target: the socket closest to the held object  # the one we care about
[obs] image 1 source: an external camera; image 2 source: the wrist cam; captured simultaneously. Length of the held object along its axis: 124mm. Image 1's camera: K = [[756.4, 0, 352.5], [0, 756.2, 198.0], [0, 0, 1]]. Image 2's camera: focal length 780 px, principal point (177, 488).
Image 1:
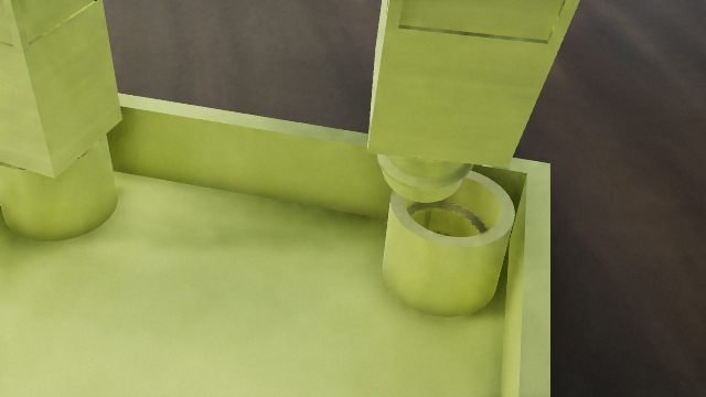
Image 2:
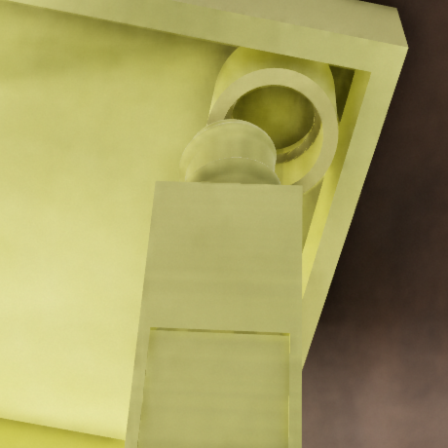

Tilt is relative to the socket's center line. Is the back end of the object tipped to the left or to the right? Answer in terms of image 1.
right

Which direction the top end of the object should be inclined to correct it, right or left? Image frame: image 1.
It should be inclined to the left.

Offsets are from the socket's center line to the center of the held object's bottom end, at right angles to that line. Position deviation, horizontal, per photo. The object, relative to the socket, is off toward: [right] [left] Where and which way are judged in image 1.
Left

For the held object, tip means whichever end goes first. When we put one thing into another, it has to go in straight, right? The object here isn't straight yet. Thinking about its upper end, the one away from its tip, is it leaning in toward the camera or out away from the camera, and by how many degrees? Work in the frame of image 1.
In toward the camera, 18 degrees.

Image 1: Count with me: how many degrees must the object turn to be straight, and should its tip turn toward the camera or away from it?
18 degrees, toward the camera.

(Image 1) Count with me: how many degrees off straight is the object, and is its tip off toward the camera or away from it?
18 degrees, away from the camera.
